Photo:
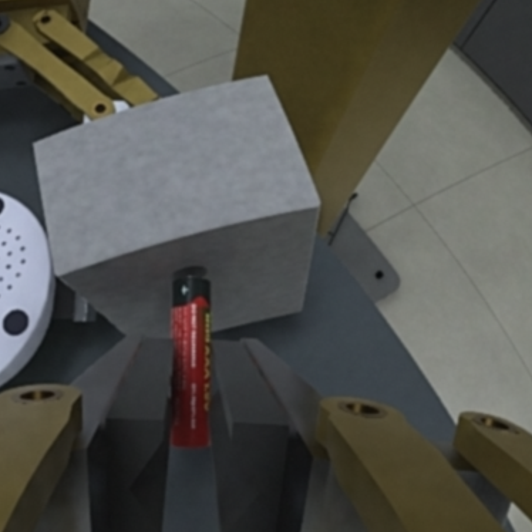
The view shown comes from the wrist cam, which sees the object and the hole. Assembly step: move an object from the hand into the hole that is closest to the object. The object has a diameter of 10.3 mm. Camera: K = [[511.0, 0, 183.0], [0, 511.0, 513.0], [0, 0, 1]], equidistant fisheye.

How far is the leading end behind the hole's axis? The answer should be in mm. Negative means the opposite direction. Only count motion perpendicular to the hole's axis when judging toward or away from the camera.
-8.1
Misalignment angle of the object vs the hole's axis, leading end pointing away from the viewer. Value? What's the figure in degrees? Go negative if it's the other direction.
-9
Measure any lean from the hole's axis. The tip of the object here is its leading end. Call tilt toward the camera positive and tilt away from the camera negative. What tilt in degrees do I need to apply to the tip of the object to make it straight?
-9°
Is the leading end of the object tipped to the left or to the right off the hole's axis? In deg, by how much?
right, 14°
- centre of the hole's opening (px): [188, 275]
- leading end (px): [191, 277]
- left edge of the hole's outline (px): [168, 279]
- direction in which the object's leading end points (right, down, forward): [0.01, -0.97, -0.23]
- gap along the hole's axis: 4.3 mm
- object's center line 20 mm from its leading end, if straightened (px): [209, 348]
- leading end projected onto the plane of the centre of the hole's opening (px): [187, 263]
